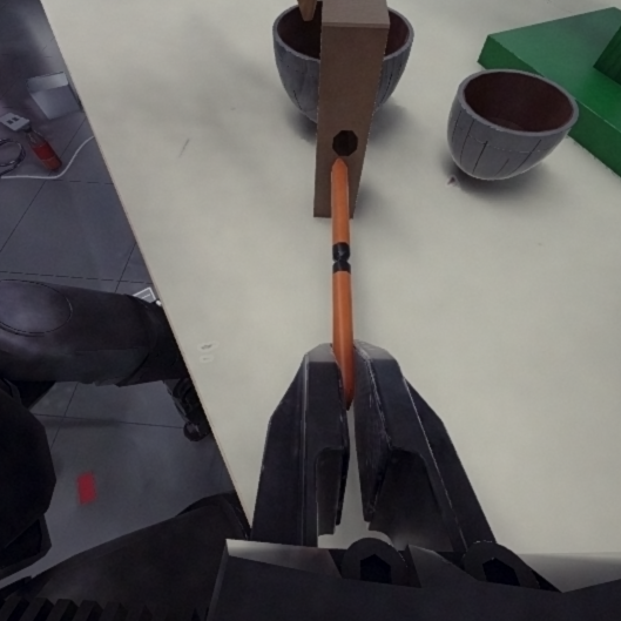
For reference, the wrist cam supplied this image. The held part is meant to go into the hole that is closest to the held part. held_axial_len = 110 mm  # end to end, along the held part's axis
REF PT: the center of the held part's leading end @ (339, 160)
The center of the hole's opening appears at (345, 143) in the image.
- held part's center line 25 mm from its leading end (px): (340, 202)
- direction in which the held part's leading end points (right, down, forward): [0.03, -0.92, 0.40]
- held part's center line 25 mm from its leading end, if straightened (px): (339, 201)
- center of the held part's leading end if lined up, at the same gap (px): (345, 147)
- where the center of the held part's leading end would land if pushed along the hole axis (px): (339, 157)
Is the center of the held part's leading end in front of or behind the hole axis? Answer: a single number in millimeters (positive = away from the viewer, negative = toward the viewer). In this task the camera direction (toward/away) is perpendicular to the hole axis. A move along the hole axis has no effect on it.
6
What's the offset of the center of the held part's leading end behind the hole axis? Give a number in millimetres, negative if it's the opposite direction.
6
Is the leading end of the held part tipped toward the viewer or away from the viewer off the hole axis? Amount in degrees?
1 deg toward
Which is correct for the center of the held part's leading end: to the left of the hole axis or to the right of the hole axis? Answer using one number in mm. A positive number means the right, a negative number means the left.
-3
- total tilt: 1 deg
